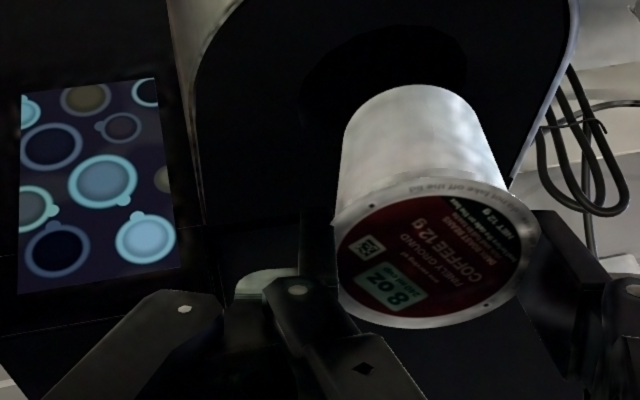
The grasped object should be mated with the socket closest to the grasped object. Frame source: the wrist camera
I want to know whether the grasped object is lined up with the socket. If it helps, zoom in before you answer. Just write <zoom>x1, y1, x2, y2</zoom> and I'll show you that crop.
<zoom>140, 10, 530, 400</zoom>
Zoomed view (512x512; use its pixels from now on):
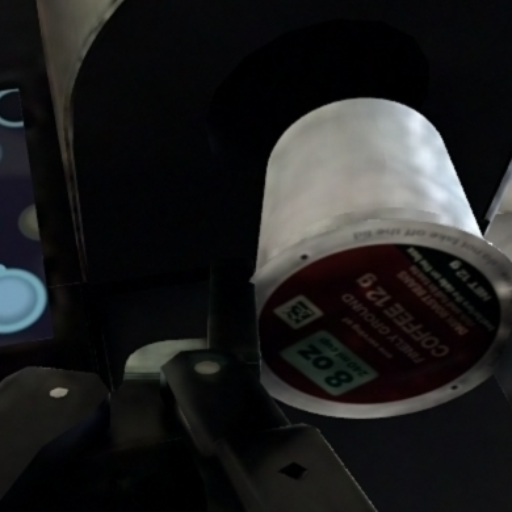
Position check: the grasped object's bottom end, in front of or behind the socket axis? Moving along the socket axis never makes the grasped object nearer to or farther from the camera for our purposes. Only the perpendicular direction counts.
in front
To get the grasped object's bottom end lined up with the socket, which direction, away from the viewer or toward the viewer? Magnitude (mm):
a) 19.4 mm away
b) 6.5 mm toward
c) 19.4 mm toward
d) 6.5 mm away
a
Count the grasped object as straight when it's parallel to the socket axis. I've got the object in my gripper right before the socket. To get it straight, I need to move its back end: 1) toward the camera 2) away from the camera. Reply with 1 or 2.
2
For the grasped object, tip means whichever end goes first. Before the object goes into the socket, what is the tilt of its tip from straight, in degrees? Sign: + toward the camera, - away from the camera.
-16°
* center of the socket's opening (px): (318, 107)
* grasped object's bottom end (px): (354, 165)
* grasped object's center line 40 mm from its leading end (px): (374, 309)
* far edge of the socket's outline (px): (342, 169)
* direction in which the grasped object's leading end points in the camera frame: [0.00, -0.69, 0.72]
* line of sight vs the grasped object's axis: 39°
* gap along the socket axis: 33.5 mm
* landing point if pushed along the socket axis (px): (310, 51)
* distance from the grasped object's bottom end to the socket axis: 19.6 mm
